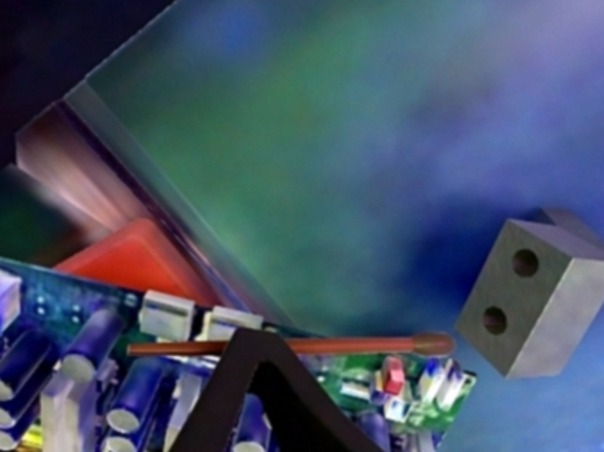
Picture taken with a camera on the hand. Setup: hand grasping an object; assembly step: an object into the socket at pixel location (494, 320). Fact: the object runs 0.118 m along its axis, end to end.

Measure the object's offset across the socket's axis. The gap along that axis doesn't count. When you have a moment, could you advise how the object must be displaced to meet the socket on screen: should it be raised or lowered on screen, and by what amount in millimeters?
Raised, 9 mm
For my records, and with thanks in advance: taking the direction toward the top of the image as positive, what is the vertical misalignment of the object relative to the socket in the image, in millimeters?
-9 mm
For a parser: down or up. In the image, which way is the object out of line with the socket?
down
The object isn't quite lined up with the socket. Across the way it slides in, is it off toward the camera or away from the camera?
toward
